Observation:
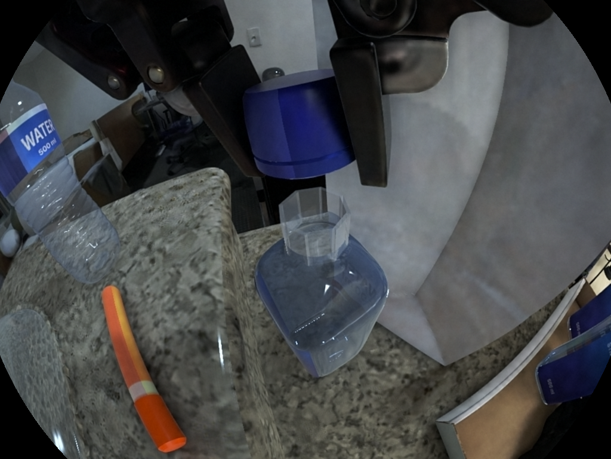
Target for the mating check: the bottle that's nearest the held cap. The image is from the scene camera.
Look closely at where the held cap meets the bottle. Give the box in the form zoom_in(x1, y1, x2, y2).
zoom_in(180, 10, 450, 280)
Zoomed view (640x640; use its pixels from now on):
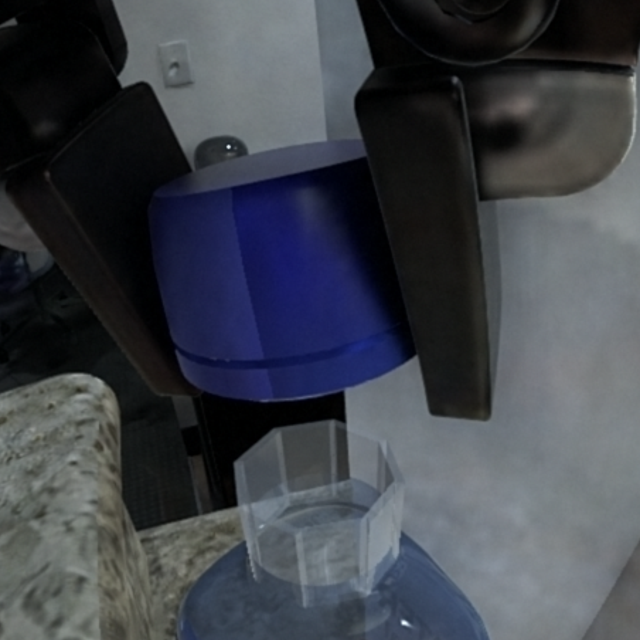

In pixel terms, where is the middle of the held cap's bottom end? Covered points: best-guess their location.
[308, 333]

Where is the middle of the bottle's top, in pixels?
[316, 470]

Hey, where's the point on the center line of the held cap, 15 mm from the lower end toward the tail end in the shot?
[282, 216]

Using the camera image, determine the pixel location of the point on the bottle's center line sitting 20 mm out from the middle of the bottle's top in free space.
[307, 352]

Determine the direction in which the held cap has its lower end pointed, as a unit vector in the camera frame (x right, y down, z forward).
[0.19, 0.69, 0.70]

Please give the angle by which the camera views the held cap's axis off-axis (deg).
64

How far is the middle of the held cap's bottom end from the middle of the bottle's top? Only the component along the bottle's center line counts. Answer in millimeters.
23 mm

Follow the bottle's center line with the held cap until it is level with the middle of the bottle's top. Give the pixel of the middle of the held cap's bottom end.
[318, 475]

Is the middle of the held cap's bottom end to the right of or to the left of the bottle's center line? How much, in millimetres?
0 mm

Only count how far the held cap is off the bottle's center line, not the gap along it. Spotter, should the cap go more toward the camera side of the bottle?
No

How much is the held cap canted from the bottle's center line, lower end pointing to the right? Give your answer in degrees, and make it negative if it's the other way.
7

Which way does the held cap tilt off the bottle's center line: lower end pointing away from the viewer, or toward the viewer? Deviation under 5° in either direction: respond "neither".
neither
